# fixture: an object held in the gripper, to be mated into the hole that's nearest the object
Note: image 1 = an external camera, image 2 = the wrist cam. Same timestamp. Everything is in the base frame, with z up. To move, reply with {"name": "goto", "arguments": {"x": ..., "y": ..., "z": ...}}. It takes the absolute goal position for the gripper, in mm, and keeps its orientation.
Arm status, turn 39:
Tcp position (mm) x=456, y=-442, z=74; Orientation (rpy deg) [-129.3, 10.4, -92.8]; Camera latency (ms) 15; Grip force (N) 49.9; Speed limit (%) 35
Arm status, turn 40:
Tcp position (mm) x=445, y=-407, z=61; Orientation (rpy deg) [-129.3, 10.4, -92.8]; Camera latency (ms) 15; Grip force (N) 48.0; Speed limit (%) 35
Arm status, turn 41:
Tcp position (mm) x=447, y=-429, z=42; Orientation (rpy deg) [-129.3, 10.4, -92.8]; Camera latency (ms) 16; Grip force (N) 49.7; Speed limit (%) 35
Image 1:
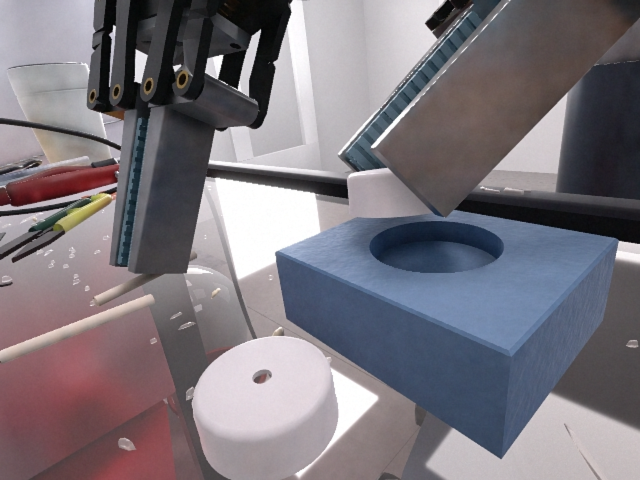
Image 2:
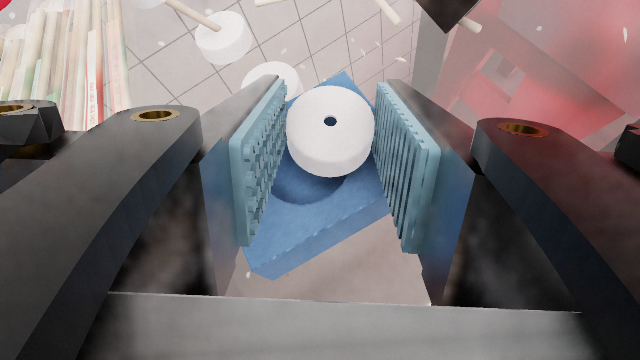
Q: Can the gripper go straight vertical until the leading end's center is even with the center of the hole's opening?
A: {"name": "goto", "arguments": {"x": 447, "y": -429, "z": 34}}

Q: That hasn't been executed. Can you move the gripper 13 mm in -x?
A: {"name": "goto", "arguments": {"x": 434, "y": -429, "z": 42}}
